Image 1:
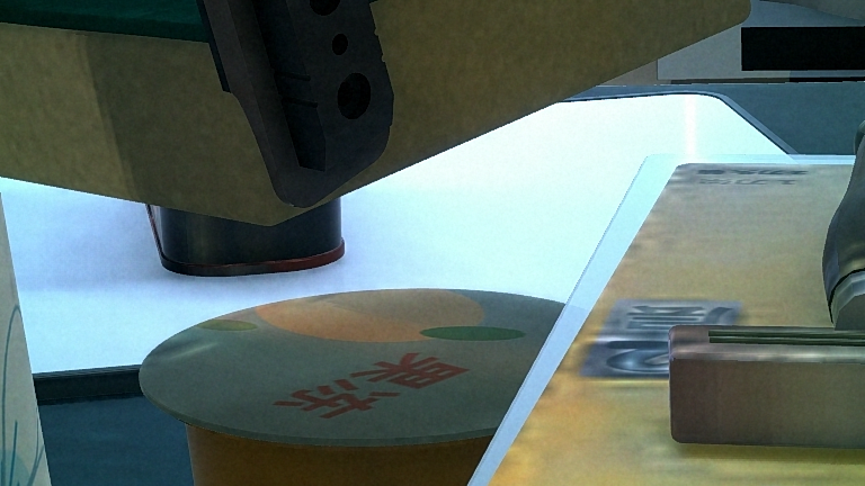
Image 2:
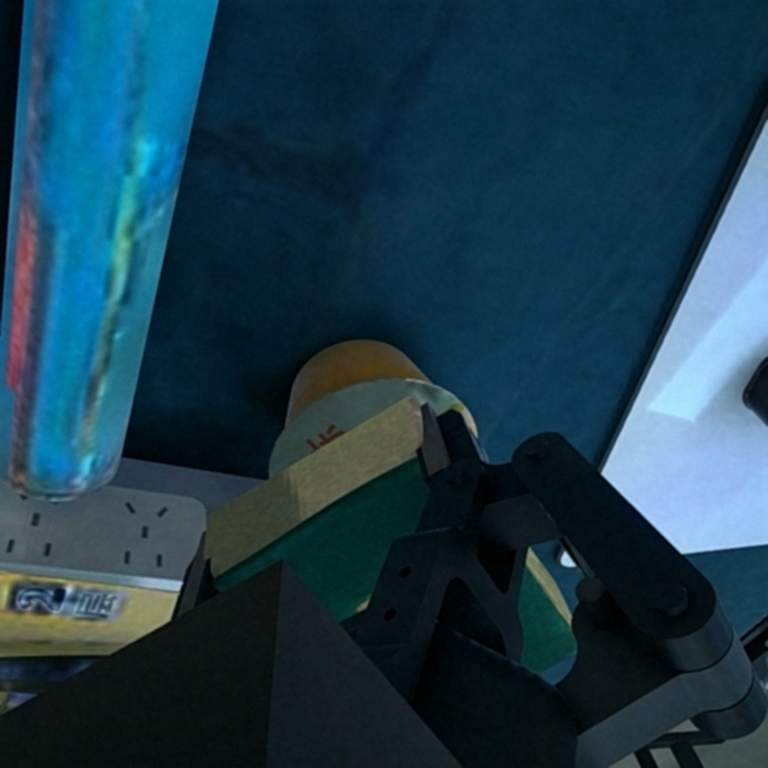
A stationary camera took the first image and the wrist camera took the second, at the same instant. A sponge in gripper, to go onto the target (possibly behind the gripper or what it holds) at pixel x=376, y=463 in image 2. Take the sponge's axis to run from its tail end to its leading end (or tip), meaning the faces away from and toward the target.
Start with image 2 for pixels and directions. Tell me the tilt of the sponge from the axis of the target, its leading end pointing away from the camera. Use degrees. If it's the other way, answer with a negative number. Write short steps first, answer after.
If it were straight, the sponge would be seen about 55° from end-on
It's seen about 49° from end-on
Its tail end leans 55 - 49 = 6° nearer to the camera, so its leading end points further from the camera
=> 6

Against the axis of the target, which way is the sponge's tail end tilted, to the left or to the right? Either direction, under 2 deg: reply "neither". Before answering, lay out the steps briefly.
Leading end at (401, 552)
10 mm back along its center line: (408, 575)
If it were straight, that would be at (409, 577)
The difference has a component of 0.1 px to the left
At about 3.1 px/mm, that's 0.1 / 3.1 = 0.0 mm
Its tail end leans asin(0.0 / 10) = 0° that way
=> neither

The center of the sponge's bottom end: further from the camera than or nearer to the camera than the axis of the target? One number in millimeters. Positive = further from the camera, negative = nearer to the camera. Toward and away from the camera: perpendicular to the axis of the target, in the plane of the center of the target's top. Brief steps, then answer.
Image 2: leading end at (401, 552), target at (376, 463)
Image 1: leading end at (365, 97), target at (390, 357)
Let g be the gap along the axis, d the offset away from image 2's camera, and s the offset to the right in image 2
s ≈ -0.1 mm
In image 2 it looks 30.7 mm out along the axis: 0.74 g + 0.68 d = 30.7
In image 1 it looks -2.0 mm across the axis (right is positive): 0.89 d - 0.45 s = -2.0
Solving: g = 43.6 mm, d = -2.3 mm
=> -2.3
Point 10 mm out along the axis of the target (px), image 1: (387, 299)
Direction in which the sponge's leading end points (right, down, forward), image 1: [0.13, 0.94, 0.31]
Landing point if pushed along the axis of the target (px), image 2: (374, 459)
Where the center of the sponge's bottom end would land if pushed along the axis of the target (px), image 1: (377, 360)
